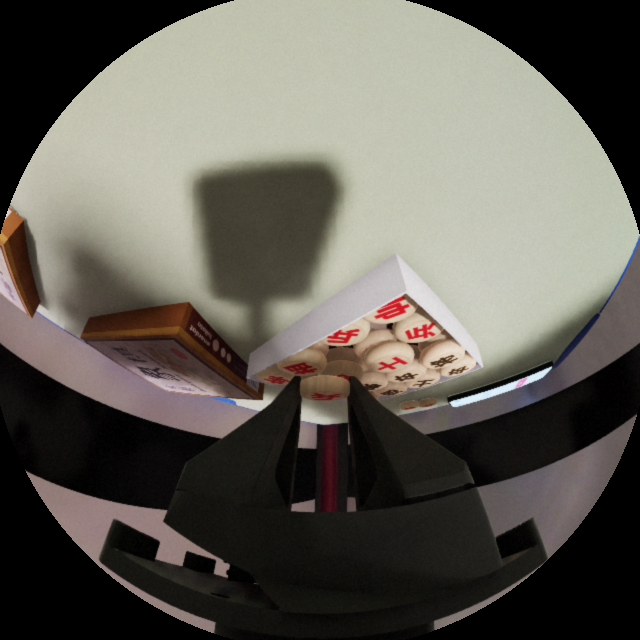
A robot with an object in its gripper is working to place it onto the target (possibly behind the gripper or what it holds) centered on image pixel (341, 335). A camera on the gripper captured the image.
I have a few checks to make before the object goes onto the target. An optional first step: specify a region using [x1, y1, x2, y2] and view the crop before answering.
[270, 290, 410, 430]
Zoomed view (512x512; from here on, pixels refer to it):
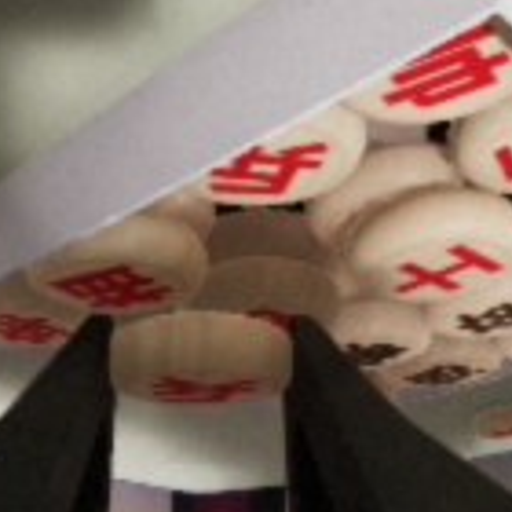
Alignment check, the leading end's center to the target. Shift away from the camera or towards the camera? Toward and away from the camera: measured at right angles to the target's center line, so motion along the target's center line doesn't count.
Towards
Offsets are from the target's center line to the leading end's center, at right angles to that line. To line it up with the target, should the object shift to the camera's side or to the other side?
the camera's side
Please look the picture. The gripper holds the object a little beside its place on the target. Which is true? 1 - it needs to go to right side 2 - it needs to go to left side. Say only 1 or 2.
1
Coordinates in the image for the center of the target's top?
(261, 167)
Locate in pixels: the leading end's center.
(200, 335)
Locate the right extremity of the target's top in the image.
(360, 165)
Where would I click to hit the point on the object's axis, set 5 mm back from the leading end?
(200, 369)
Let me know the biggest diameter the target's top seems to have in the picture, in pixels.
198 px
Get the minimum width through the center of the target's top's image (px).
97 px
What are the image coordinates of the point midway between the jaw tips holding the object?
(200, 348)
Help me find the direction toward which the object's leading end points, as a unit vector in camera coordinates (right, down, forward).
[0.01, -0.85, 0.53]
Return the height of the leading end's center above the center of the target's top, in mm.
14.9 mm
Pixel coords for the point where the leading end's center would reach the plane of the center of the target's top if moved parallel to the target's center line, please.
(200, 238)
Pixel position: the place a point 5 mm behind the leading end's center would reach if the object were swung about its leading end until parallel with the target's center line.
(200, 369)
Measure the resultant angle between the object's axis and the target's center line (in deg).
1°
